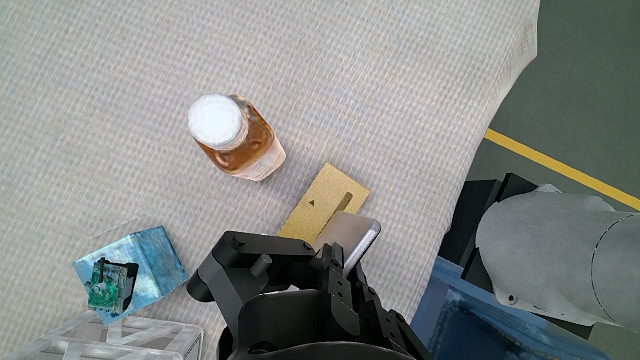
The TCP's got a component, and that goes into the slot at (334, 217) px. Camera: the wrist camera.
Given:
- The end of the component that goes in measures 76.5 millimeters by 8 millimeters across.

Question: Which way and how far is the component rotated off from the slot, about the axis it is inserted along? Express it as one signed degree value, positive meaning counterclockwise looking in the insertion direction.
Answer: -4°
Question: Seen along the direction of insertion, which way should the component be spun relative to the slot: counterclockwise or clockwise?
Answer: It should be spun counterclockwise.
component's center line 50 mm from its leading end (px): [325, 242]
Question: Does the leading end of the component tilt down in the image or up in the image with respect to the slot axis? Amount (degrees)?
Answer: down, 3 degrees
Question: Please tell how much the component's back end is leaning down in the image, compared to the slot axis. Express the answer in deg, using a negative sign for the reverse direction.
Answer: -3
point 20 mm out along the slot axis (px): [336, 219]
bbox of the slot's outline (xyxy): [314, 191, 353, 244]
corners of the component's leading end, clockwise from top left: [335, 212], [340, 215], [306, 261], [301, 257]
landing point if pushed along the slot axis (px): [320, 232]
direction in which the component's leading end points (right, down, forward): [-0.08, 0.08, 0.99]
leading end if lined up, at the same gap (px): [336, 220]
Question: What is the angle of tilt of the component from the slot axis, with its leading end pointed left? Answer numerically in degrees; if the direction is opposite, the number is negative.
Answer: 1
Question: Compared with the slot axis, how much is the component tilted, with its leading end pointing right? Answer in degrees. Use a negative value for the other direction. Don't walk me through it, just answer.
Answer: -1
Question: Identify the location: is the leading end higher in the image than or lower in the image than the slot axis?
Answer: lower
